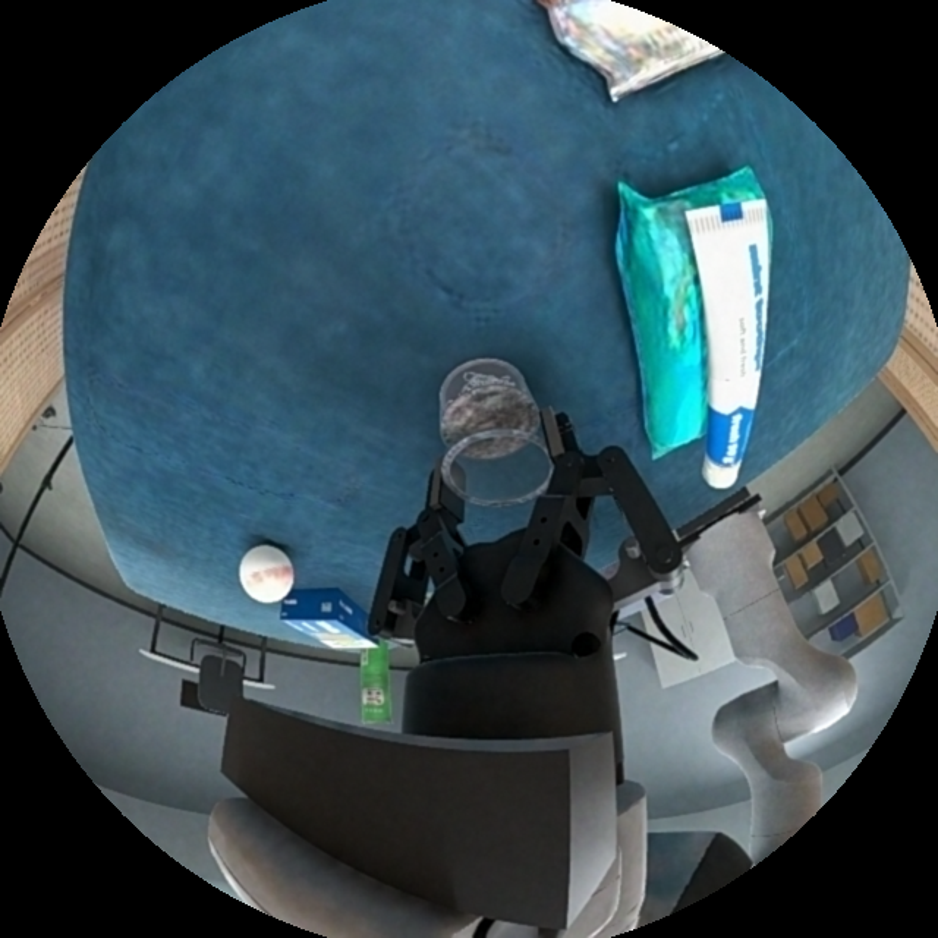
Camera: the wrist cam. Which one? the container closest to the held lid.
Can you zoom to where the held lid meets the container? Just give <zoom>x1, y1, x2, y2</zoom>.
<zoom>380, 350, 560, 530</zoom>
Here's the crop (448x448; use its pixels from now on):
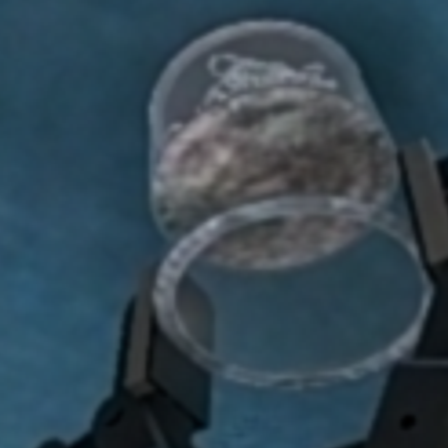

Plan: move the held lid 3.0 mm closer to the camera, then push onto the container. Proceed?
No. Swing the held lid's back end 6.1° right, pivoting on its leading end. Then make that move, and slide it straight on.

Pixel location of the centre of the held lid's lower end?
[298, 283]

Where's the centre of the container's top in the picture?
[275, 187]

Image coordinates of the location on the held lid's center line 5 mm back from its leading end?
[300, 301]

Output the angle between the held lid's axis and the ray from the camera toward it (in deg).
48.9

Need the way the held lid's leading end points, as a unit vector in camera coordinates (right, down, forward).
[0.00, -0.76, 0.65]

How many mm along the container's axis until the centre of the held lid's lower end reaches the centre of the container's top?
27.4 mm

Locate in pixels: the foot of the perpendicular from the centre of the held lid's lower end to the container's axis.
[295, 274]

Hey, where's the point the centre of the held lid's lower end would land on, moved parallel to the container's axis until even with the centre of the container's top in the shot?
[278, 196]
